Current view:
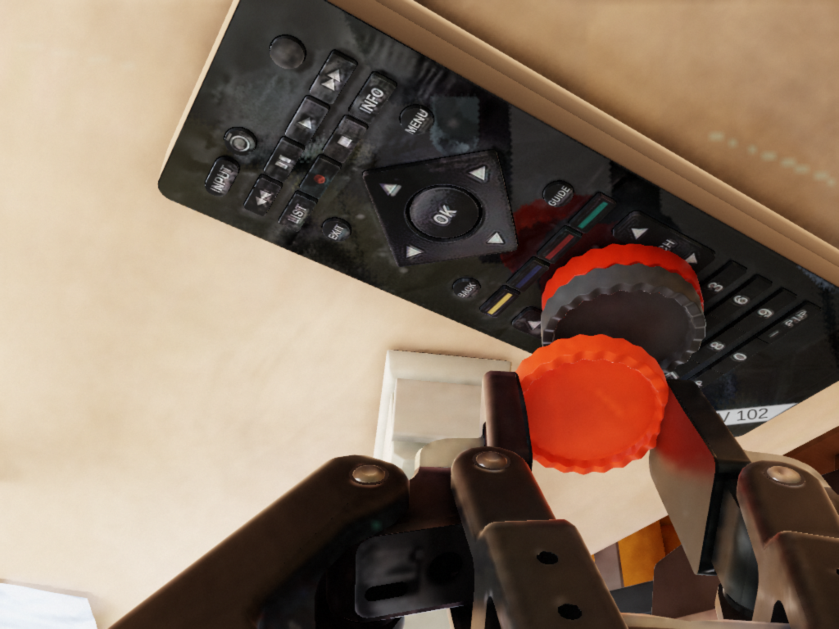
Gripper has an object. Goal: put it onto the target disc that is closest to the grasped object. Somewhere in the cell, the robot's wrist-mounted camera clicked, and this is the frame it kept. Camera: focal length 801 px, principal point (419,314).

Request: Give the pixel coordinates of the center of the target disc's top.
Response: (622,339)
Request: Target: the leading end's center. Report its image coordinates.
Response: (585,396)
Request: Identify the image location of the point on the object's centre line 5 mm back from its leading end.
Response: (587,413)
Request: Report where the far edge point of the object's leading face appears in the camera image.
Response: (594,452)
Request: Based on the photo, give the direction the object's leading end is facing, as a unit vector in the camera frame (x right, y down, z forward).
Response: [0.05, -0.58, 0.82]
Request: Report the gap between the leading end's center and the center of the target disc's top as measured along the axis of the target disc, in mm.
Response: 9
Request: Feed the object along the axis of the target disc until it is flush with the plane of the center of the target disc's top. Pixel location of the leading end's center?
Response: (581,363)
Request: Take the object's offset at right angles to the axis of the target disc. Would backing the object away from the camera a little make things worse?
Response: Yes
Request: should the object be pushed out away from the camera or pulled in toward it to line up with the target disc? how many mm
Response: pulled in toward the camera, 6 mm
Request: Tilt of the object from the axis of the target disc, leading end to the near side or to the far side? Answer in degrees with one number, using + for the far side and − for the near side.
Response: 14
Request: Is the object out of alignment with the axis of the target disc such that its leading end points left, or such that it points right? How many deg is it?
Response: 3° left
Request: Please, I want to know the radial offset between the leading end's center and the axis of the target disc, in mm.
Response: 11
